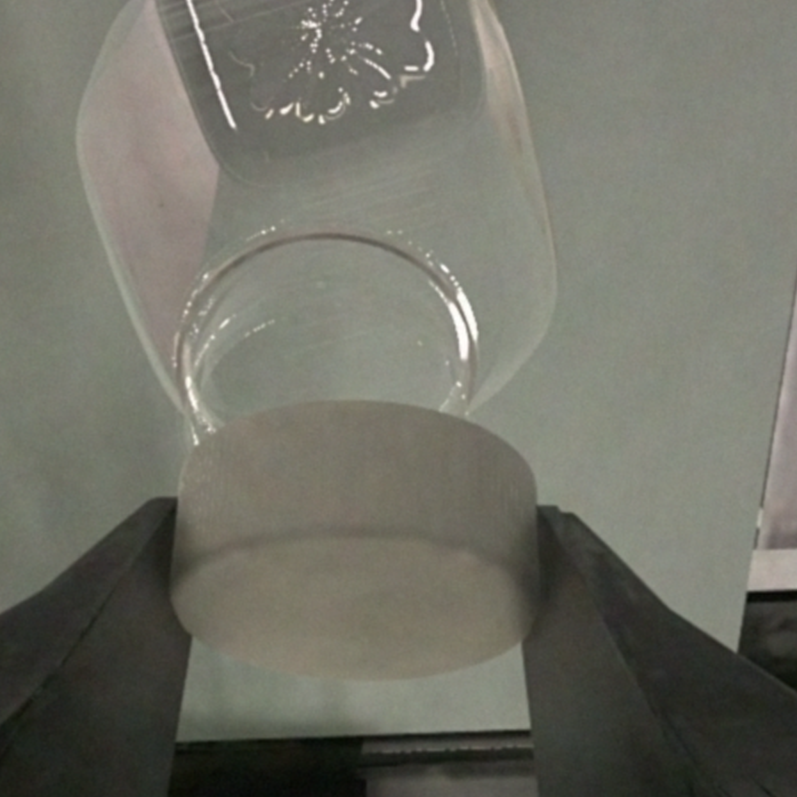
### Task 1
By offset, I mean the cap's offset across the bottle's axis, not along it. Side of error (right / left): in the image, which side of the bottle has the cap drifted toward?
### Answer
Right
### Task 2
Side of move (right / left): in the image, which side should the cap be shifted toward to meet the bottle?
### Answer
Left
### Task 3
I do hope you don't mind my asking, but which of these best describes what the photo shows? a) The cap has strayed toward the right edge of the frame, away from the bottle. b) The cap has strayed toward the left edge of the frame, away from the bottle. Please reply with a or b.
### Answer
a
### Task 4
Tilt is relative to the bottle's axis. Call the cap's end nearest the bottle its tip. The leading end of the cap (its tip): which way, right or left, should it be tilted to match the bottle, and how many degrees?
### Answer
Left, 4°
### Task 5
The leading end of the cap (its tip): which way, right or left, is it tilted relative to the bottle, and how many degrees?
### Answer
Right, 4°
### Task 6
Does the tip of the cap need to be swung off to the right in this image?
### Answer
No.
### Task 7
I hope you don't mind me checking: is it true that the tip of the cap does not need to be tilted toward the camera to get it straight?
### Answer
Yes
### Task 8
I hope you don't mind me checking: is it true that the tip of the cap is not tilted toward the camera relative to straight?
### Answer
No
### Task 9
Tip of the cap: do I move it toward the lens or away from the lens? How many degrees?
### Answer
Away from the lens, 26°
